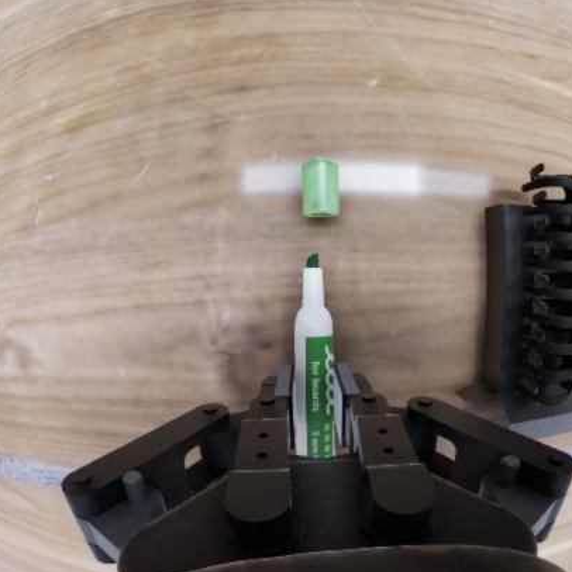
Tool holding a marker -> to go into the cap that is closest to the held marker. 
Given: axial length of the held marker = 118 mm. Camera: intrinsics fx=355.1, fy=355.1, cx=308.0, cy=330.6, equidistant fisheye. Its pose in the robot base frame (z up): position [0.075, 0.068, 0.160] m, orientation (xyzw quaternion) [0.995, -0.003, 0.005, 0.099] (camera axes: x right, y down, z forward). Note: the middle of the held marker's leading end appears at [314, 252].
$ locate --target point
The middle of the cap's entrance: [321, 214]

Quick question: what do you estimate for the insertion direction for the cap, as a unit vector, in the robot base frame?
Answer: [-0.02, 1.00, -0.01]
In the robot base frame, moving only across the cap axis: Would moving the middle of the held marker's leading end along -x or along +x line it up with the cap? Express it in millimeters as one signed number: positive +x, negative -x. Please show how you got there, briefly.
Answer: Move right ≈ 3.4 mm, along [1.00, 0.02, 0.04]
Move farther from the camera ≈ 7.1 mm, along [0.04, 0.00, -1.00]
x: 3.4 × 1.0 + 7.1 × 0.04 = 3.7 mm
So: +3.7
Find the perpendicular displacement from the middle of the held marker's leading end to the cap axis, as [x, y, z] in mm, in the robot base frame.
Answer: [3.6, 0.0, -6.9]
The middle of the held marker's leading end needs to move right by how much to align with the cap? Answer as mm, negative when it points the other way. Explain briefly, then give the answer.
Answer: Leading end at [314, 252], cap at [321, 214]
Gap along the axis ≈ 17.4 mm
Pushed straight in, it lands at [313, 212]
Its miss has a component of 7.7 px left
Scale that way ≈ 2.29 px/mm
Offset = 7.7 / 2.29 = 3.4 mm
So: +3.4
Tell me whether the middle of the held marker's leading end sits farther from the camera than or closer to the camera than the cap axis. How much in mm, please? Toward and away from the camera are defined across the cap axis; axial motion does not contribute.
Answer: Unclear from this view: somewhere between 12.0 mm closer and 8.0 mm farther. A closer look or another angle would help.
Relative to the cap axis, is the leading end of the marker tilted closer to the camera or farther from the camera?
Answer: farther
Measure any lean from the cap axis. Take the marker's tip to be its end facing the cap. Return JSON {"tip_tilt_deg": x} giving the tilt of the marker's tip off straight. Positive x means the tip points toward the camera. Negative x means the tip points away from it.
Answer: {"tip_tilt_deg": -5}
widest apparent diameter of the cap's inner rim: 21 px
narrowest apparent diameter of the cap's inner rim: 3 px
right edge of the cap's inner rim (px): [331, 214]
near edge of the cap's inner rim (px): [321, 213]
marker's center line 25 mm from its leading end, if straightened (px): [315, 310]
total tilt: 5 deg
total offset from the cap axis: 7.8 mm
